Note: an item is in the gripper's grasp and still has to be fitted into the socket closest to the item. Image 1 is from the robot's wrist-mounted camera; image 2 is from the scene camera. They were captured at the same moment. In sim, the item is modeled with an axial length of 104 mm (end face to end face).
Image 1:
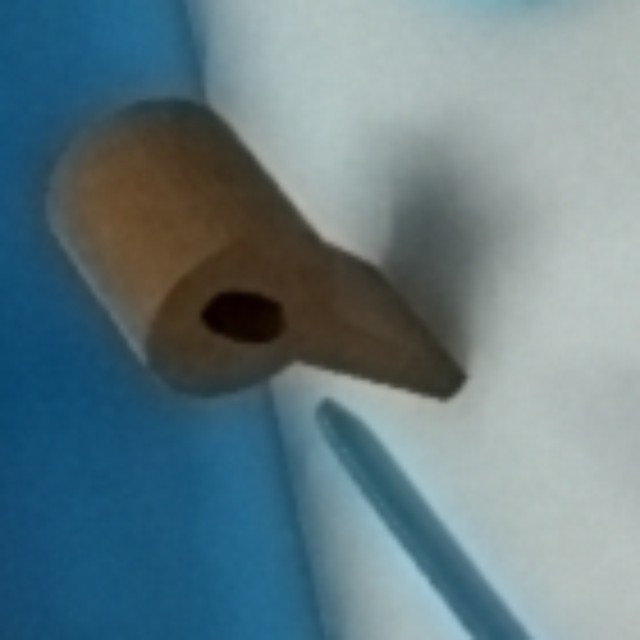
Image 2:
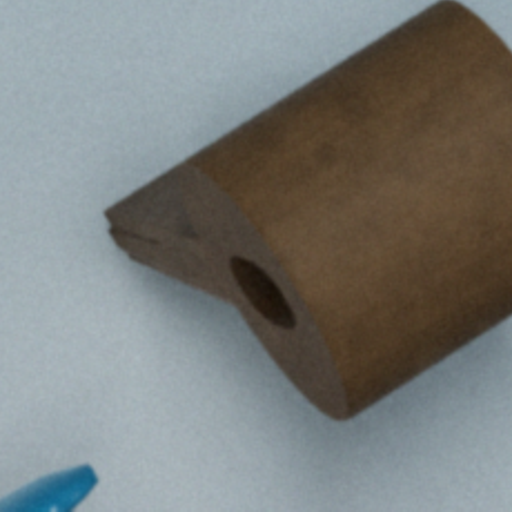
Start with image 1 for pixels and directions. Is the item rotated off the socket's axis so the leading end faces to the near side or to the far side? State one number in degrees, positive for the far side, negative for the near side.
-5
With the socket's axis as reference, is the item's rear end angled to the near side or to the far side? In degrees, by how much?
5 degrees to the far side
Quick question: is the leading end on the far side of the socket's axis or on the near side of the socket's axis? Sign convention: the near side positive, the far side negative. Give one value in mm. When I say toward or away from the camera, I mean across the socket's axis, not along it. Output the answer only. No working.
+8.2
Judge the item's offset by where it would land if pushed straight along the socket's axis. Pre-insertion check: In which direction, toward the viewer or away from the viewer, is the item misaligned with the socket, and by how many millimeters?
Toward the viewer, 8.2 mm
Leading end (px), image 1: [326, 403]
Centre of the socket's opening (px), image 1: [247, 317]
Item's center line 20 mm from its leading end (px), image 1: [406, 509]
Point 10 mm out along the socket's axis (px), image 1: [280, 361]
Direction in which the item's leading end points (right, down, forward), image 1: [-0.60, -0.72, 0.35]
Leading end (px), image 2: [93, 472]
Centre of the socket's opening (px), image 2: [262, 292]
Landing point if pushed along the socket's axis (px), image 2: [303, 338]
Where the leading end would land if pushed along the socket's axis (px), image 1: [234, 282]
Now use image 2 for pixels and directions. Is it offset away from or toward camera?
Toward
